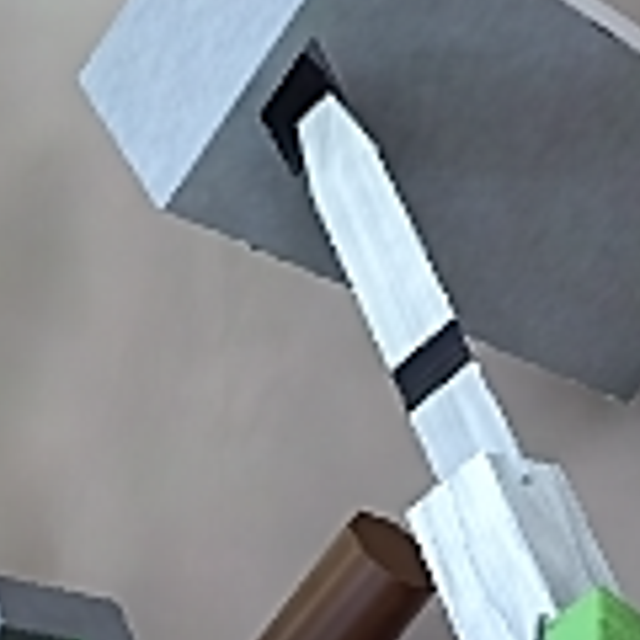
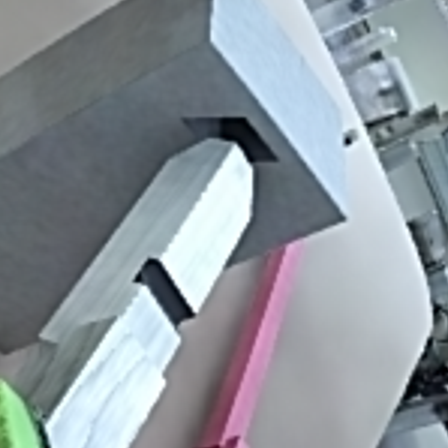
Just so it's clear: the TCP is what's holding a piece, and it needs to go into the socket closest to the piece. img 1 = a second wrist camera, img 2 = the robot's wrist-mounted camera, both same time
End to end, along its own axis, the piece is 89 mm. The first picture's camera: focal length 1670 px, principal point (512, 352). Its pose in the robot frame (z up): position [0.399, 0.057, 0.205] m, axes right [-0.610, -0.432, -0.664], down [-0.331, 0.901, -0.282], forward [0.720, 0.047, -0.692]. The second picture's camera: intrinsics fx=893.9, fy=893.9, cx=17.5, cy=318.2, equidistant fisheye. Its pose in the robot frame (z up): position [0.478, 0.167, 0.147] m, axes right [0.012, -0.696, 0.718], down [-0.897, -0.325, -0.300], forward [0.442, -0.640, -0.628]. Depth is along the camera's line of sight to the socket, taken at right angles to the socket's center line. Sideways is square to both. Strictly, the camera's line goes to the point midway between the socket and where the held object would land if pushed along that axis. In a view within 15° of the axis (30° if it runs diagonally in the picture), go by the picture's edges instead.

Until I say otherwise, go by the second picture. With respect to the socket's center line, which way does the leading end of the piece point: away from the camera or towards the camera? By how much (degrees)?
8° away
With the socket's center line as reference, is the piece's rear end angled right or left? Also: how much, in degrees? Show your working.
Leading end at (231, 154)
50 mm back along its center line: (116, 332)
If it were straight, that would be at (213, 382)
The difference has a component of 100.3 px left
At about 7.06 px/mm, that's 100.3 / 7.06 = 14.2 mm
Its rear end leans asin(14.2 / 50) = 16° that way, so its leading end points right
Answer: 16° left
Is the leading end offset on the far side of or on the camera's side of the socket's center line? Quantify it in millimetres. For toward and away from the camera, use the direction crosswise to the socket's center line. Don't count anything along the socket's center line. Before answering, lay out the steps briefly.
The second picture: leading end at (231, 154), socket at (231, 139)
The first picture: leading end at (317, 119), socket at (304, 109)
Let g be the gap along the axis, d the offset away from the second picture's camera, and s the offset to the right in the second picture
s ≈ 0.2 mm
In the second picture it looks 2.5 mm out along the axis: 0.63 g + 0.78 d = 2.5
In the first picture it looks 0.5 mm across the axis (right is positive): 0.96 d + 0.27 s = 0.5
Solving: g = 3.4 mm, d = 0.5 mm
Answer: 0.5 mm to the far side
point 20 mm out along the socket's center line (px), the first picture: (369, 189)
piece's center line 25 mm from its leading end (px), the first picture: (388, 274)
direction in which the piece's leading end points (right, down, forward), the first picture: [-0.39, -0.79, 0.47]
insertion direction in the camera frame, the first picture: [-0.46, -0.57, 0.68]
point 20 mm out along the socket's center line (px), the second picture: (226, 215)
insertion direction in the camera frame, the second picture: [0.21, -0.77, 0.60]
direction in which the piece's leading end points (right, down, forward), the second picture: [0.49, -0.63, 0.61]
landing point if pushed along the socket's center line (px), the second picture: (232, 142)
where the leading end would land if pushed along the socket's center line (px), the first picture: (307, 106)
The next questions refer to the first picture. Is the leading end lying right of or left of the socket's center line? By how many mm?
0.5 mm right
